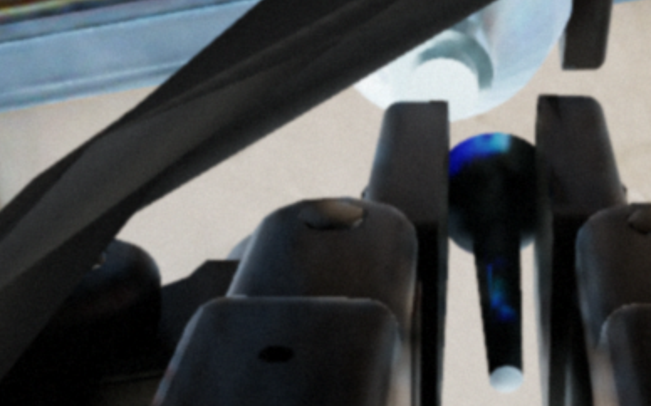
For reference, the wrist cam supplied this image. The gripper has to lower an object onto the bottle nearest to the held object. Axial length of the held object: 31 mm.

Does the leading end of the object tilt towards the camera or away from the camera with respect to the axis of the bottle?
towards
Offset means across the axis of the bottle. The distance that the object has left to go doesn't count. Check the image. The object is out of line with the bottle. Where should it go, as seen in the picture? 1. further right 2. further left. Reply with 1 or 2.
2
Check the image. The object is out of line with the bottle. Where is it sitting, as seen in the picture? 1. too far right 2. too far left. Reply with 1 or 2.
1
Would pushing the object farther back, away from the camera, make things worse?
No
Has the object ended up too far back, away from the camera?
No
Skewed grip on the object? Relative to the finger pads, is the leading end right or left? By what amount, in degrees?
left, 3°
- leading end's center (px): (492, 184)
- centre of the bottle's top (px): (442, 91)
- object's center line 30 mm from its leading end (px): (507, 374)
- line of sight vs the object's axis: 34°
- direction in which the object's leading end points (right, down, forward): [-0.04, -0.47, 0.88]
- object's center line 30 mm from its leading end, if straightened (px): (503, 352)
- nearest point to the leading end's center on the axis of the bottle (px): (442, 201)
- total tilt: 5°
